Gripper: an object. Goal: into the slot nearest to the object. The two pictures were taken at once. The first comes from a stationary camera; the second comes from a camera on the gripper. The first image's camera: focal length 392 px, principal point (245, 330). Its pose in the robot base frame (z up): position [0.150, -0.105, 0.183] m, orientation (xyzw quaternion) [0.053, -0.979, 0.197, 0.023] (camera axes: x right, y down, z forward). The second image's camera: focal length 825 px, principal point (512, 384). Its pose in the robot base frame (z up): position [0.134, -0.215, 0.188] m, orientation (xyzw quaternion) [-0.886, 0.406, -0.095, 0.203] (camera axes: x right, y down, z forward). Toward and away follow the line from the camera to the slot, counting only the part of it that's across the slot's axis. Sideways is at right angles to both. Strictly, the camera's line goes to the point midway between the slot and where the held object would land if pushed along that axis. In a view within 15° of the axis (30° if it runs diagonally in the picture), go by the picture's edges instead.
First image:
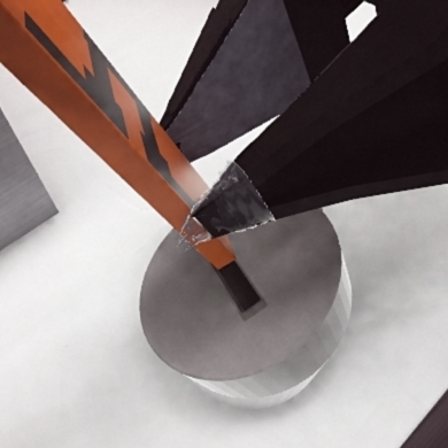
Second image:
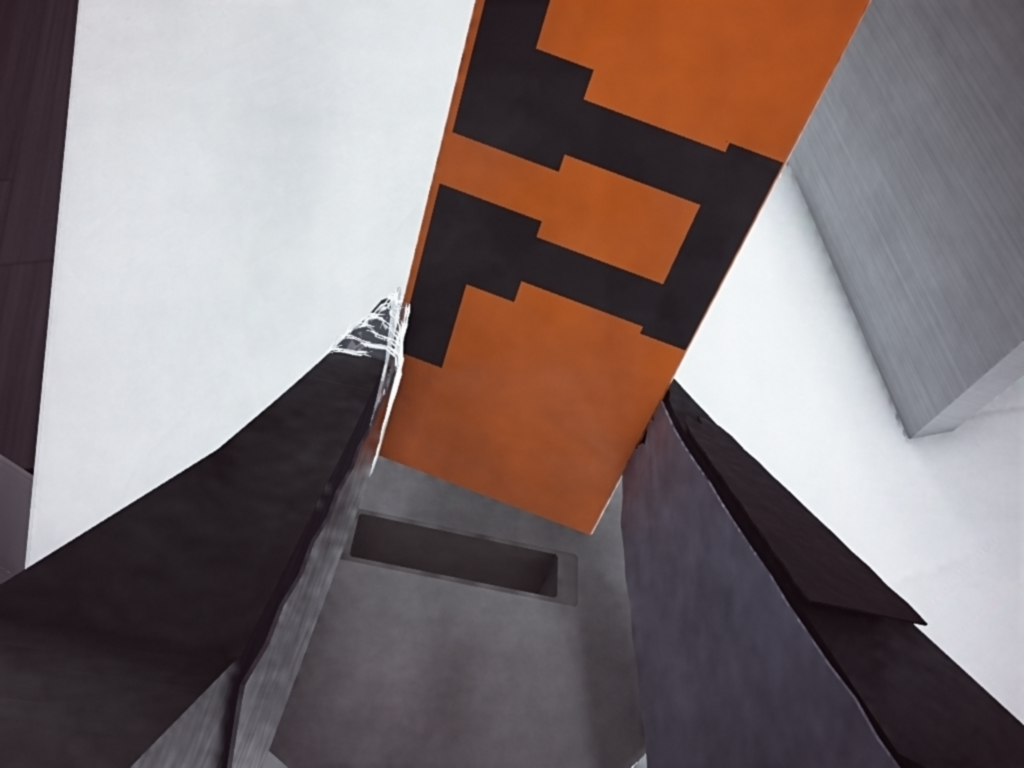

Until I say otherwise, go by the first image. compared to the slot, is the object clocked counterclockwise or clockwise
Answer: clockwise

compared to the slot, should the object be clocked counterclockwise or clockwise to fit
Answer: counterclockwise

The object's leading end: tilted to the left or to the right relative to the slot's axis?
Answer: Right

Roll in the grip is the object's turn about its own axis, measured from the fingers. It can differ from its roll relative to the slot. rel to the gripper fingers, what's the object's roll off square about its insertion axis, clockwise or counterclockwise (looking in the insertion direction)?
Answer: clockwise

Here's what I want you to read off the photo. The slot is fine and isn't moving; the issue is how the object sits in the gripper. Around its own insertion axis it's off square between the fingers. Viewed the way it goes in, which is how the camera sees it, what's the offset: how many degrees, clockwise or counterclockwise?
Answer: 14 degrees clockwise
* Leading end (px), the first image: (213, 227)
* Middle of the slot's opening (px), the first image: (230, 274)
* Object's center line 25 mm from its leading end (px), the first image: (169, 177)
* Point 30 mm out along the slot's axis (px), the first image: (195, 230)
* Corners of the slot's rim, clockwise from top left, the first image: (203, 252), (221, 240), (261, 299), (241, 313)
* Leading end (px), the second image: (484, 478)
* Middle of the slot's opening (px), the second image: (457, 555)
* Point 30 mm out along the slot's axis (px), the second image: (501, 441)
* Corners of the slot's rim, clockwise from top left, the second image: (359, 513), (557, 554), (557, 598), (348, 556)
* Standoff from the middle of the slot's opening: 27.6 mm
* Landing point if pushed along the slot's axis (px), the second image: (445, 581)
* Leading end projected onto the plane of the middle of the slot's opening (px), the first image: (244, 269)

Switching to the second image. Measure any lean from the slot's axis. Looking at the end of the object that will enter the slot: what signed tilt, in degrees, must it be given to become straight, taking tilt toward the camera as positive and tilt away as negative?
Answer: -5°

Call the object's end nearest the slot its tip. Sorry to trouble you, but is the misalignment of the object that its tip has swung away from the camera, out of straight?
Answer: No
